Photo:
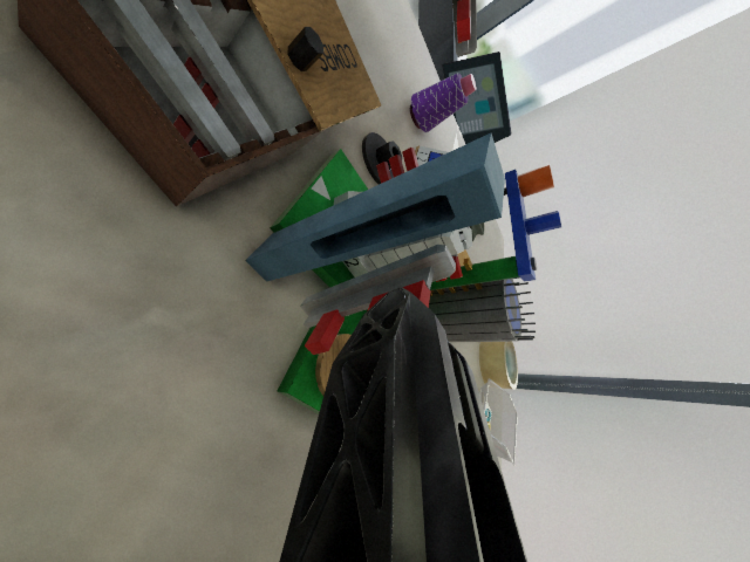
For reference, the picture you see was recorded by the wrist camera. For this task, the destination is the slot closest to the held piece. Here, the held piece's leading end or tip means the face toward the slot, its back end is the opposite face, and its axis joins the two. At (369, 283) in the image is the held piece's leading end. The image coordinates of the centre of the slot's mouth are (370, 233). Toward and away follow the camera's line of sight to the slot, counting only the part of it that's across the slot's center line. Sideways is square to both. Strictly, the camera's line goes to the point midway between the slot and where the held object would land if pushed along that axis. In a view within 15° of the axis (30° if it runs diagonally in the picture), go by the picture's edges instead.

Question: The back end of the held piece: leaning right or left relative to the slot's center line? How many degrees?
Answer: right, 1 degree

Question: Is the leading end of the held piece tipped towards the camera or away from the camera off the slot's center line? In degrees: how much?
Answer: away, 11 degrees

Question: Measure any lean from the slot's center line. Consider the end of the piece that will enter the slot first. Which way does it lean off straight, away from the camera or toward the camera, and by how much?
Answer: Away from the camera, 11°

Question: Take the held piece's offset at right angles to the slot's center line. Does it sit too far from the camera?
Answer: Yes.

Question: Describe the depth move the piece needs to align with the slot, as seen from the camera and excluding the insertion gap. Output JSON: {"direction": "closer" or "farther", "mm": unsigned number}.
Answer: {"direction": "closer", "mm": 10.5}

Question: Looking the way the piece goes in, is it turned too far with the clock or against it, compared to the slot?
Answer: Against it

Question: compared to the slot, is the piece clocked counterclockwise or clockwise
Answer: counterclockwise

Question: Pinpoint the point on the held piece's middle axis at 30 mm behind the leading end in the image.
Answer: (348, 329)

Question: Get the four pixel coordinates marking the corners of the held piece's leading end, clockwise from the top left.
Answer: (303, 298), (445, 241), (457, 264), (316, 313)

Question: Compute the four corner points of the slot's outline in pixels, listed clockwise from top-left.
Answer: (308, 243), (444, 192), (456, 219), (321, 259)

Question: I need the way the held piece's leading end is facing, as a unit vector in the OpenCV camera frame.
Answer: [0.25, -0.59, 0.77]

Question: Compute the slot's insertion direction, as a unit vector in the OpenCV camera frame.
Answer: [0.35, -0.69, 0.63]

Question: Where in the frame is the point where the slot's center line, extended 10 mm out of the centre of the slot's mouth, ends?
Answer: (362, 245)

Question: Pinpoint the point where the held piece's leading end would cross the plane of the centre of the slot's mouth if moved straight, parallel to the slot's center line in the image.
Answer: (382, 257)
